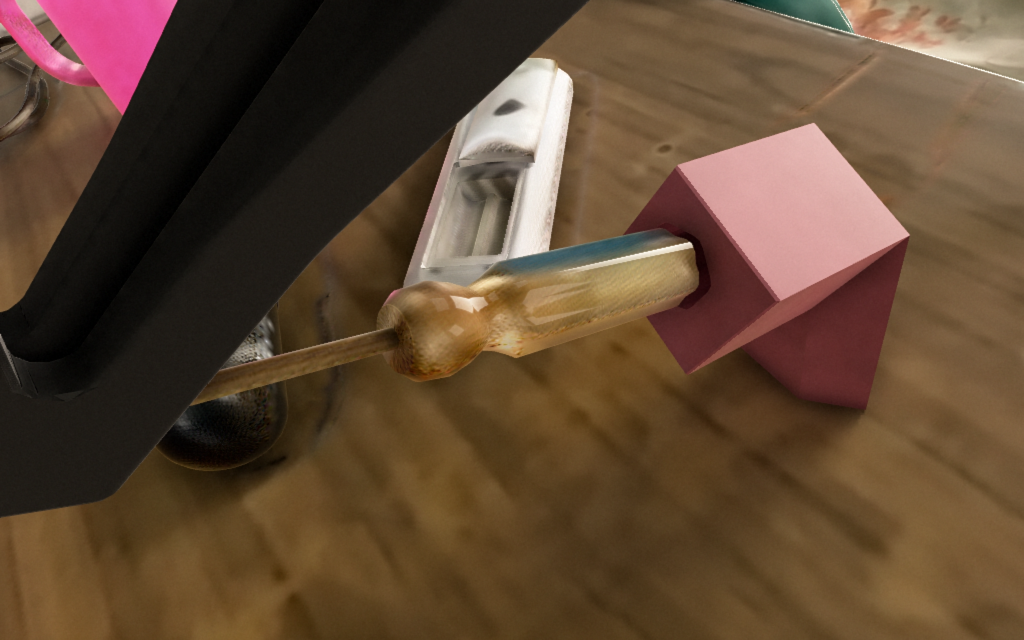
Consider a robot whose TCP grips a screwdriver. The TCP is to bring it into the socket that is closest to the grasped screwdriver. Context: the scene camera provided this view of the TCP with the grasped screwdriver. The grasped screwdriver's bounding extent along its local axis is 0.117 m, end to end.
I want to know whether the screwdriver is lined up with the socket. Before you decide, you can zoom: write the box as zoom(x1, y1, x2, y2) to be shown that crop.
zoom(460, 110, 840, 490)
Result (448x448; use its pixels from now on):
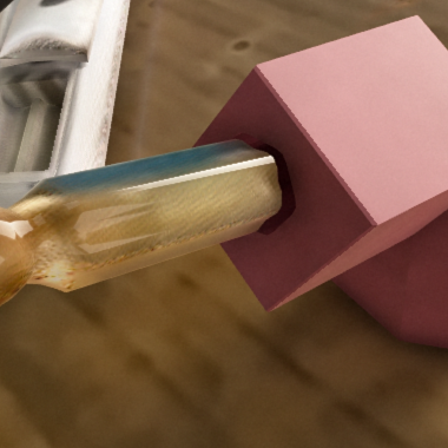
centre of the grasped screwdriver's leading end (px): (256, 182)
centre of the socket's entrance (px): (253, 184)
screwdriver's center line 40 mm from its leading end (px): (41, 239)
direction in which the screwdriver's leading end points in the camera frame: [0.77, -0.21, 0.60]
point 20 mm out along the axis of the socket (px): (153, 225)
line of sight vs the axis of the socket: 46°
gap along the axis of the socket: 1 mm
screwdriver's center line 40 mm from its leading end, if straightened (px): (31, 275)
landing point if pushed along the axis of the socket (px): (263, 180)
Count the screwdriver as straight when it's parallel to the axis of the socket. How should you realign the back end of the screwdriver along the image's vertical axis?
Tilt it down
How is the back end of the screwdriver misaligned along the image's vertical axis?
Tilted up
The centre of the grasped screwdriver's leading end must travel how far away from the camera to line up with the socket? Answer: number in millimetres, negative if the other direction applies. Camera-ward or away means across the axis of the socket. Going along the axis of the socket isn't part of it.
+2
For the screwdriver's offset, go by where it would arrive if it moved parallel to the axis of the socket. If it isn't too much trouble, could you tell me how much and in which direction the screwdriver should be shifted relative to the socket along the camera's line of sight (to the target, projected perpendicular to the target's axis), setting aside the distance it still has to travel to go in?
2 mm away from the camera
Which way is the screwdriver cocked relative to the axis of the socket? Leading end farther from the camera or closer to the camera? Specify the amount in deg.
farther, 7°
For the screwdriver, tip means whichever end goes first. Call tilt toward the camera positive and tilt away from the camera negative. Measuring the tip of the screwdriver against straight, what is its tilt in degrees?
-7°
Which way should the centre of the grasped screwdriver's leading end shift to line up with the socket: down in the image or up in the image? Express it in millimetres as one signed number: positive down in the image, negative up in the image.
0
